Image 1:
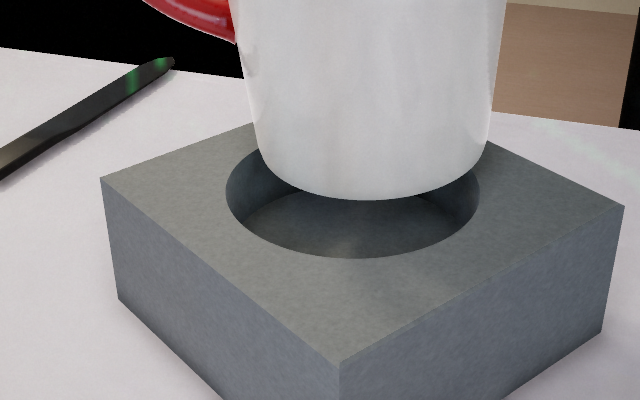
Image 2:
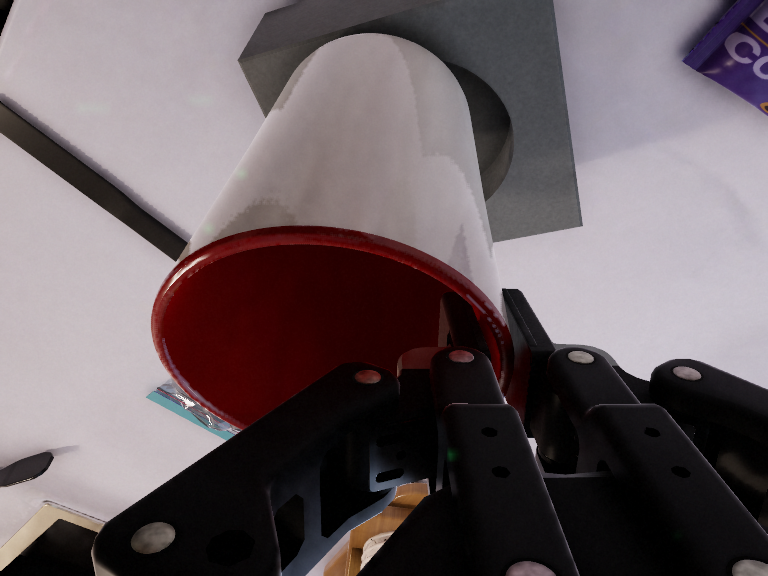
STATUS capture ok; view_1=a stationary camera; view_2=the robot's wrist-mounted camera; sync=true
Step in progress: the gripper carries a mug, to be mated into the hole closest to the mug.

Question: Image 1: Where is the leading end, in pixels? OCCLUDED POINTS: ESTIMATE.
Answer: [371, 142]

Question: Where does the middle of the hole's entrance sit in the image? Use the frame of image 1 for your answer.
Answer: [352, 185]

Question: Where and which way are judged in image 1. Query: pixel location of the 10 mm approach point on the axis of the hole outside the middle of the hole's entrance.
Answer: [352, 154]

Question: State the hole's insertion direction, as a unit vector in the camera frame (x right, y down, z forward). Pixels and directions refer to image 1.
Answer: [0.01, 0.85, 0.52]

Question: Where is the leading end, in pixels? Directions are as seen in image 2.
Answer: [376, 121]

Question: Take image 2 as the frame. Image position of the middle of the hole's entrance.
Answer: [417, 149]

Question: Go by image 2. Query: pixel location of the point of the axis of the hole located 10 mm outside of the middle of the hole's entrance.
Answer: [416, 164]

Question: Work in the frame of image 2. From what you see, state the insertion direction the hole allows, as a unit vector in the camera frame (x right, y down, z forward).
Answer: [0.08, -0.69, 0.72]

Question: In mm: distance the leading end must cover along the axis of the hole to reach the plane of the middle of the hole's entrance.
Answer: 3.6 mm

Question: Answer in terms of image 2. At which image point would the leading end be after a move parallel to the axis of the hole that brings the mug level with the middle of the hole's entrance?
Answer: [377, 116]

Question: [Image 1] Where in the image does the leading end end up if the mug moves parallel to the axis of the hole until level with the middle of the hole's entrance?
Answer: [371, 152]

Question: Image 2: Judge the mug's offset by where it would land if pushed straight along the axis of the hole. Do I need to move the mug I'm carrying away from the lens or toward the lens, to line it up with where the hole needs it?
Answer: I need to move it away from the lens.

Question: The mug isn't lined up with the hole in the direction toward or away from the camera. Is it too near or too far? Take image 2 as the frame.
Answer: Too near

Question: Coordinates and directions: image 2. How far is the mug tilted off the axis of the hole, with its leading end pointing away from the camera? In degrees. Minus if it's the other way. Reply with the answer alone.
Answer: -3

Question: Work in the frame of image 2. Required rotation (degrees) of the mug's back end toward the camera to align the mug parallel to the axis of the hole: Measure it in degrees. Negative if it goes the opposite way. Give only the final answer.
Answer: 3

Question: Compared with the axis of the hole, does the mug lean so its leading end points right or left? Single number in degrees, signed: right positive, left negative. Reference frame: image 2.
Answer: 0
